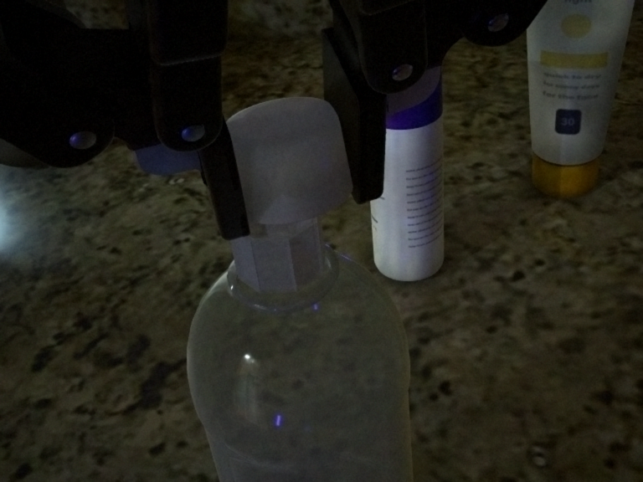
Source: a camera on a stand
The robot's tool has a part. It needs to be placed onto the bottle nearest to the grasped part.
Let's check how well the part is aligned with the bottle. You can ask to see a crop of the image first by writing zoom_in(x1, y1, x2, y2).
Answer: zoom_in(200, 50, 470, 320)
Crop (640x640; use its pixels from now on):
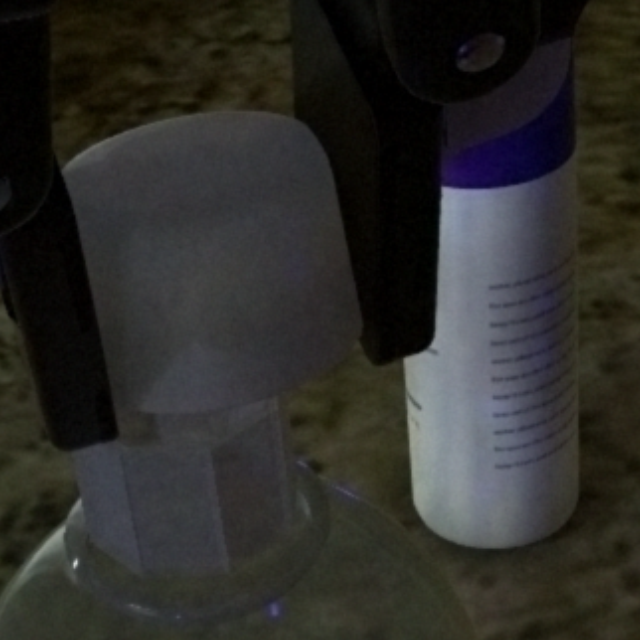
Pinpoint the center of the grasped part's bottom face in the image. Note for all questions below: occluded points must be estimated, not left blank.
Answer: (222, 343)
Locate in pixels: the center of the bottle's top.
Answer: (173, 387)
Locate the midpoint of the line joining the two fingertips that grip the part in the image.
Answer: (217, 330)
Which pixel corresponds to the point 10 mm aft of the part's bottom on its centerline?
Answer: (202, 250)
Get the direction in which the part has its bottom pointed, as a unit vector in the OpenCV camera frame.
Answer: [0.17, 0.86, 0.49]
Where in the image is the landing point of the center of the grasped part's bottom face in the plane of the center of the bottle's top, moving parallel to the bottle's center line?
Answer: (229, 390)
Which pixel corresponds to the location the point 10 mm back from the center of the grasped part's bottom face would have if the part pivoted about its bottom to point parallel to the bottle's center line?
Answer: (208, 256)
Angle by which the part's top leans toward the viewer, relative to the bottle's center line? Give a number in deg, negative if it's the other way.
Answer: -8
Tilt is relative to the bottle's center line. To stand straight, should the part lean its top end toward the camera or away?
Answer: toward
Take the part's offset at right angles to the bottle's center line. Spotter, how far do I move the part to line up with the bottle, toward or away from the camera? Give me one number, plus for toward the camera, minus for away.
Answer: -2 mm
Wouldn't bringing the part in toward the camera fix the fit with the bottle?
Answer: No
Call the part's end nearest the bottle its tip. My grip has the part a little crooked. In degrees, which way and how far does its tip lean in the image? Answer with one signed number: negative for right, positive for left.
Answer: -3°
